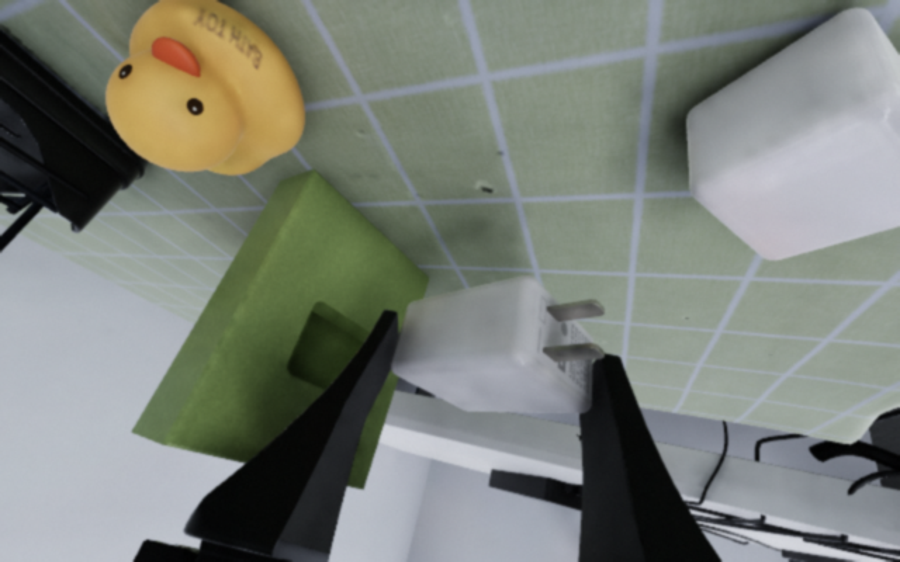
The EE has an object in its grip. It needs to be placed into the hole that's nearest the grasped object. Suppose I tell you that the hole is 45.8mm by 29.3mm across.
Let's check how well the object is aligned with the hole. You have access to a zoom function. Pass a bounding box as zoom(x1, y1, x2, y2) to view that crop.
zoom(220, 72, 710, 562)
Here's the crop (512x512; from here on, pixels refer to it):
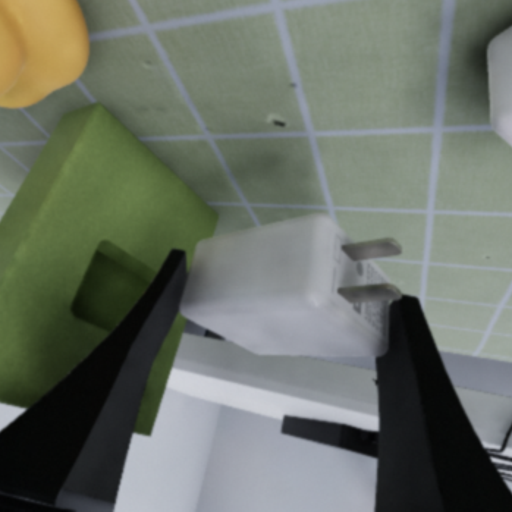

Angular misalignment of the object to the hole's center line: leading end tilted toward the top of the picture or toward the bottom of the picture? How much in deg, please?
down, 6.1°
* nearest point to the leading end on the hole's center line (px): (202, 302)
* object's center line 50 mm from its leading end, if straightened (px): (361, 307)
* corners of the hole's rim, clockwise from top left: (101, 236), (178, 286), (156, 352), (67, 313)

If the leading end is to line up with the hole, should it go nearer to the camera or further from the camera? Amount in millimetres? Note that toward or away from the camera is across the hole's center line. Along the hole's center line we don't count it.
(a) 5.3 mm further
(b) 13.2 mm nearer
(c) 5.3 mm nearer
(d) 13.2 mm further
b
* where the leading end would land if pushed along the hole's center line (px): (155, 295)

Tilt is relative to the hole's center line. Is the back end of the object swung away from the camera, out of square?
No

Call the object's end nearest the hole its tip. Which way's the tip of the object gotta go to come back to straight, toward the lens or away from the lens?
Toward
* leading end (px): (226, 299)
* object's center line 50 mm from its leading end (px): (352, 287)

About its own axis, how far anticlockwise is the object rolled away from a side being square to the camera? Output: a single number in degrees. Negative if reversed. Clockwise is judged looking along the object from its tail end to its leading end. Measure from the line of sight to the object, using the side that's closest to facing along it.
-26.1
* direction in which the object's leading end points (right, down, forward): [-0.75, 0.19, 0.63]
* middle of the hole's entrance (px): (130, 297)
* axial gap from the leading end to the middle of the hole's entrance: 36.1 mm
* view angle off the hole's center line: 40.9°
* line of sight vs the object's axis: 47.2°
